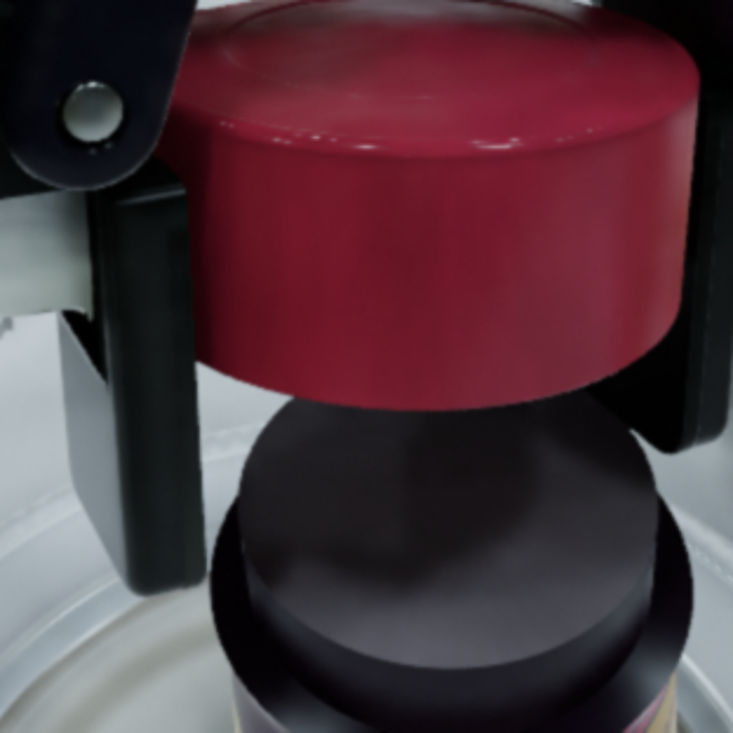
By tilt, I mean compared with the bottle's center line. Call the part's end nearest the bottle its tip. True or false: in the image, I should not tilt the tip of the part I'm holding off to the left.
True
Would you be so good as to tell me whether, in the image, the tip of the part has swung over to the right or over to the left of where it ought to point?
It has swung 4° over to the left.
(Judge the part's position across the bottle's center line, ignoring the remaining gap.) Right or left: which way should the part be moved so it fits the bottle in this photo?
right
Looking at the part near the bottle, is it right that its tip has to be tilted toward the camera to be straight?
No
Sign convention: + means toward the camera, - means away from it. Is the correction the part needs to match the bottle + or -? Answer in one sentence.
The correction is +.
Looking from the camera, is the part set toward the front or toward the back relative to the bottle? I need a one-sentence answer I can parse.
It is set toward the back.
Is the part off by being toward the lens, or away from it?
Away from the lens, 3.0 mm.
